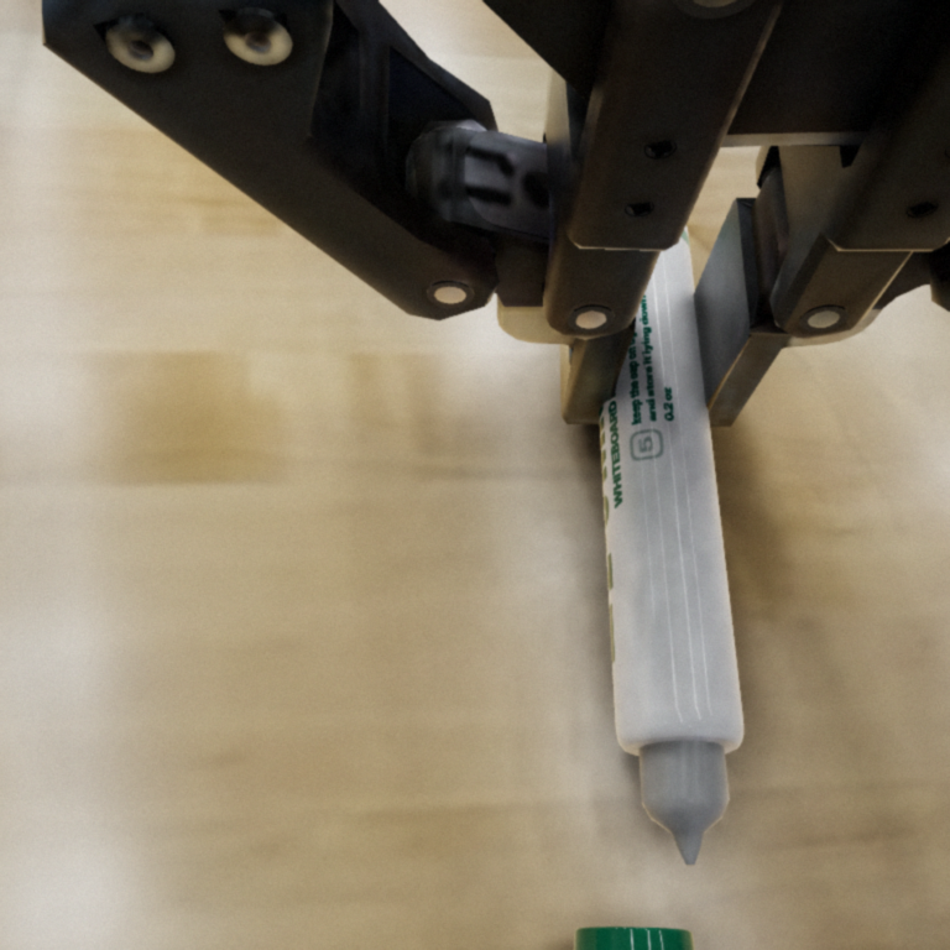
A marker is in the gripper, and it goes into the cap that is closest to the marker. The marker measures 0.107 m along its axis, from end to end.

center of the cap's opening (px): [632, 930]
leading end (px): [690, 865]
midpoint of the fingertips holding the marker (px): [642, 378]
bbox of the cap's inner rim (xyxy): [580, 927, 686, 932]
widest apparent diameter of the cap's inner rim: 106 px
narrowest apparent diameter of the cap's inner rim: 5 px
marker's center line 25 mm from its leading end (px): [674, 678]
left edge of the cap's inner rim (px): [579, 929]
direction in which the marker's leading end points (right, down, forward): [-0.01, 0.89, -0.46]
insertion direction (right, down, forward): [-0.02, 0.88, -0.47]
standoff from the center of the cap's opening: 8 mm
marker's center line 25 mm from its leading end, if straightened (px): [676, 678]
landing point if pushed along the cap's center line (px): [695, 930]
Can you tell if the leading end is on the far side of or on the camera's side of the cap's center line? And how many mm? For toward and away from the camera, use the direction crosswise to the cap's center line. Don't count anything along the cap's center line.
Hard to tell from this view: somewhere between 9 mm to the camera's side and 3 mm to the far side. A closer look or another angle would help.
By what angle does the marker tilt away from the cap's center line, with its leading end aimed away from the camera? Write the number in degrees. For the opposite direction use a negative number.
1
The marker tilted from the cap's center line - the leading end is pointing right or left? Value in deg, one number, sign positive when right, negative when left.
0
